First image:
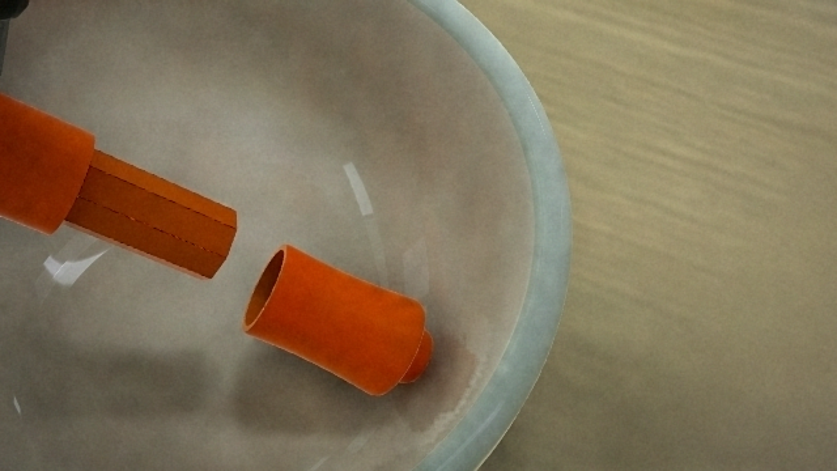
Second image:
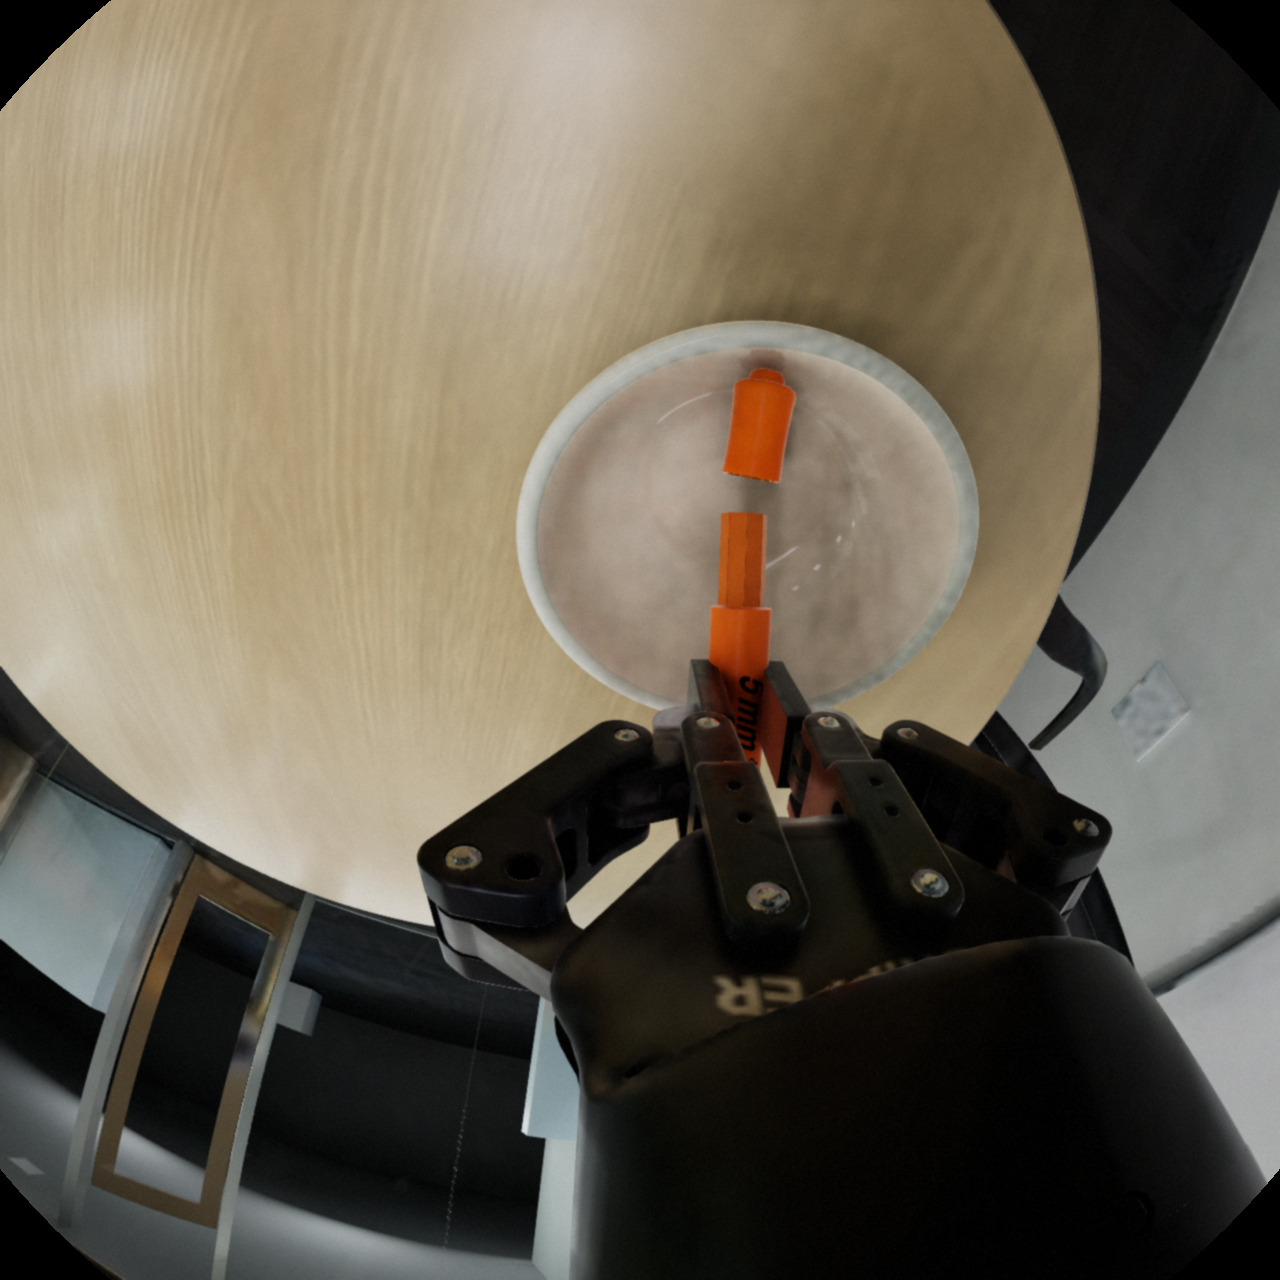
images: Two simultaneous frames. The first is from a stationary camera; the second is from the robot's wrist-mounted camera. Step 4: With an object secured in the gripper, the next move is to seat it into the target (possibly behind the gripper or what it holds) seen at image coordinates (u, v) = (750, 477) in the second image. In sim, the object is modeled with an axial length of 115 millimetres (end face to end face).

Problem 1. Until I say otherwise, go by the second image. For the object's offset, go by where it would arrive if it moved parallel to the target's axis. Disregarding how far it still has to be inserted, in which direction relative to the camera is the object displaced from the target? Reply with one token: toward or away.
toward
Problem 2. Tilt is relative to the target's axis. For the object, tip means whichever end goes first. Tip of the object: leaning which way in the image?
Left
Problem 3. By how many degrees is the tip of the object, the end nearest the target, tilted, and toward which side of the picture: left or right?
9° to the left
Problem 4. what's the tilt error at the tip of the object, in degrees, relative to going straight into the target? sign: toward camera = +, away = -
-7°
